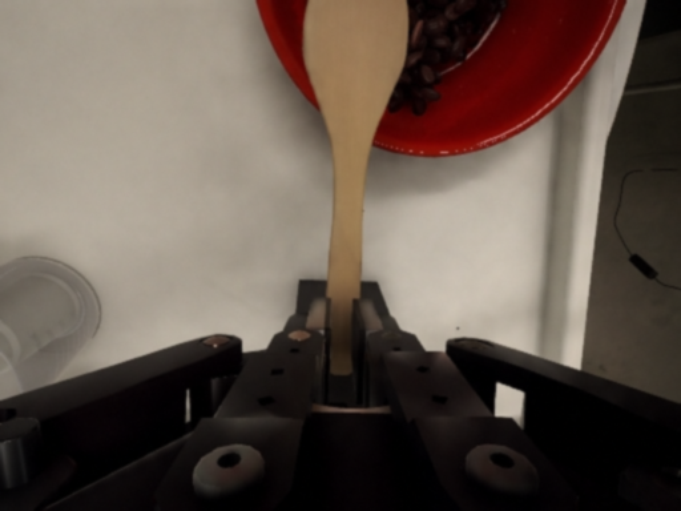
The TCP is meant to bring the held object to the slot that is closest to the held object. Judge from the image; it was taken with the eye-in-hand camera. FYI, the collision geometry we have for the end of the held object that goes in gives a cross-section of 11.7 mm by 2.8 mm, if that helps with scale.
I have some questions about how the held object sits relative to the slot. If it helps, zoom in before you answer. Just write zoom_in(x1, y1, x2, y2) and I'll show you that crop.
zoom_in(220, 260, 430, 470)
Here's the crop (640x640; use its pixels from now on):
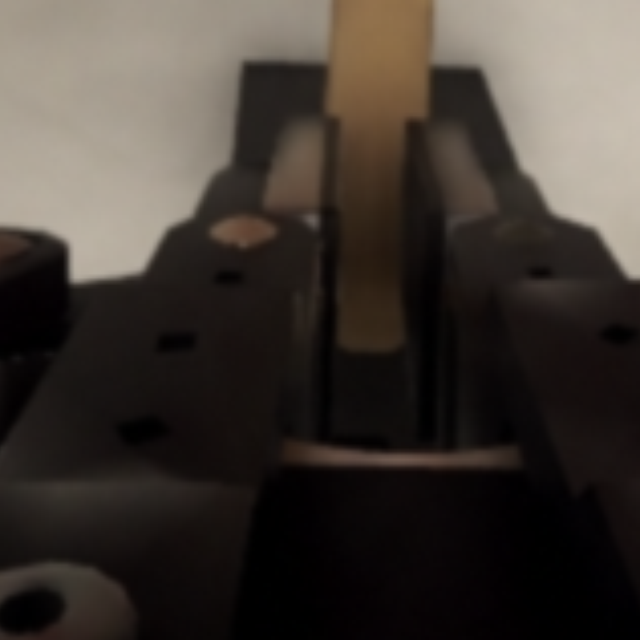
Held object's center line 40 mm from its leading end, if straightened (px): [386, 40]
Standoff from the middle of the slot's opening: 0.0106 m
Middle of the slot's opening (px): [335, 447]
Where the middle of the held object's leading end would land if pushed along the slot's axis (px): [363, 423]
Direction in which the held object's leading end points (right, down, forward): [-0.04, 0.95, 0.29]
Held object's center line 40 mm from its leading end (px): [383, 38]
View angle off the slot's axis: 50.8°
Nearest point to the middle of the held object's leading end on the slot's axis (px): [339, 372]
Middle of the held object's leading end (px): [368, 349]

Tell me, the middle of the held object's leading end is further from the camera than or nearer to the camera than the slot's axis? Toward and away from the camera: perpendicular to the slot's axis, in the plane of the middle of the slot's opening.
Further

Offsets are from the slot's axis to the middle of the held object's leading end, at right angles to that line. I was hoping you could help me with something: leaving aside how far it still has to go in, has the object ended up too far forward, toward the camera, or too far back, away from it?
back

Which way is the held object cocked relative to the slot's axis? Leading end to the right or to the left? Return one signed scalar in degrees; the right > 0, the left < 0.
0.6

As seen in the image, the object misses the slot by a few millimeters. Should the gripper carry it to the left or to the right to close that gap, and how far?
To the left, 3.2 mm
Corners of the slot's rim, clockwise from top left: [280, 435], [389, 435], [391, 460], [280, 460]

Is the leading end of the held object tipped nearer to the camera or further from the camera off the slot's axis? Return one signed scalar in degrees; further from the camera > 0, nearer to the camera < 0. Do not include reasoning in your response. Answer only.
-1.1

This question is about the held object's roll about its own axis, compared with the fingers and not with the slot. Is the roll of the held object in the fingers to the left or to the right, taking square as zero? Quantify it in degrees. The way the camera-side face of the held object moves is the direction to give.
Left, 0.7°
